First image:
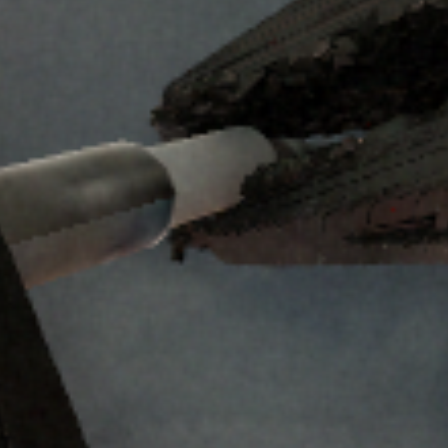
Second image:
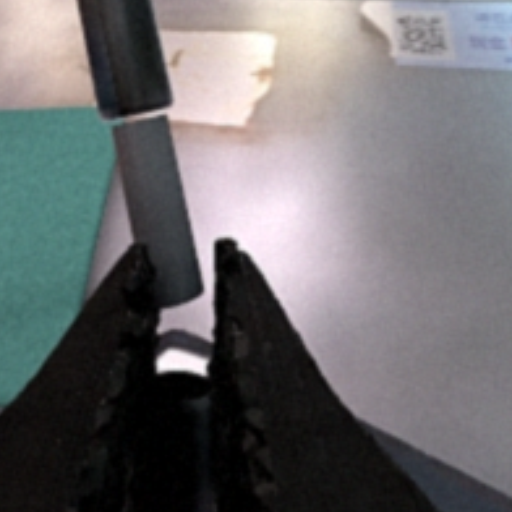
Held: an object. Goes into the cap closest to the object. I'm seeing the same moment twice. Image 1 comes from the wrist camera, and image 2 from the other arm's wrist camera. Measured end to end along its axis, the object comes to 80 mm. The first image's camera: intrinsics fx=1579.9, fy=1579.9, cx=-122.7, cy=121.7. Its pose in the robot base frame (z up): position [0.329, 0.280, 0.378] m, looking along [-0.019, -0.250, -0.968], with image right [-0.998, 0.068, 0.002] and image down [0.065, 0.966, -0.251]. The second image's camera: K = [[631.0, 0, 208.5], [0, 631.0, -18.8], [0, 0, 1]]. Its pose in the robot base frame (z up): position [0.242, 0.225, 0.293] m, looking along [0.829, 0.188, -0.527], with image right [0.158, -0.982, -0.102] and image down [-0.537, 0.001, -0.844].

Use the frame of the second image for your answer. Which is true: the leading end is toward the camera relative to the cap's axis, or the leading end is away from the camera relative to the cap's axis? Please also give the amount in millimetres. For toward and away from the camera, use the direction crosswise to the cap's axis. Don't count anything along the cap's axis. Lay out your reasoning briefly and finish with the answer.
The second image: leading end at [175, 297], cap at [178, 385]
The first image: leading end at [242, 163], cap at [268, 181]
Let g be the gap along the axis, d the offset away from the second image's camera, and s the offset to the right in the second image
s ≈ -0.9 mm
In the second image it looks 9.7 mm out along the axis: 0.93 g + 0.37 d = 9.7
In the first image it looks -1.2 mm across the axis (down is positive): 0.57 d - 0.82 s = -1.2
Solving: g = 11.8 mm, d = -3.4 mm
Answer: Toward, 3.4 mm
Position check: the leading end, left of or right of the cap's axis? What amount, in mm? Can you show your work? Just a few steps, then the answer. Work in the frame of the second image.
Leading end at [175, 297], cap at [178, 385]
Gap along the axis ≈ 11.8 mm
Pushed straight in, it lands at [171, 397]
Its miss has a component of 7.1 px left
Scale that way ≈ 7.67 px/mm
Offset = 7.1 / 7.67 = 0.9 mm
Answer: Left, 0.9 mm
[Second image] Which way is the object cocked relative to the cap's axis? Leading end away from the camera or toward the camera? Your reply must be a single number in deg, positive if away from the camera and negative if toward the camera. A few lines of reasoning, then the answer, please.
If it were straight, the object would be seen about 74° from end-on
It's seen about 76° from end-on
Its back end leans 76 - 74 = 2° away from the camera, so its leading end points toward the camera
Answer: -2
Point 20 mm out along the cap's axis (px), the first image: [170, 159]
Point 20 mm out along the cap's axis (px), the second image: [185, 227]
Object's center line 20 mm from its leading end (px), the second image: [144, 144]
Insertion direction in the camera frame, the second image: [-0.03, 0.98, -0.19]
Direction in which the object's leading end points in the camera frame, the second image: [0.22, 0.96, -0.19]
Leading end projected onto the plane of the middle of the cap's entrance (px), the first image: [297, 176]
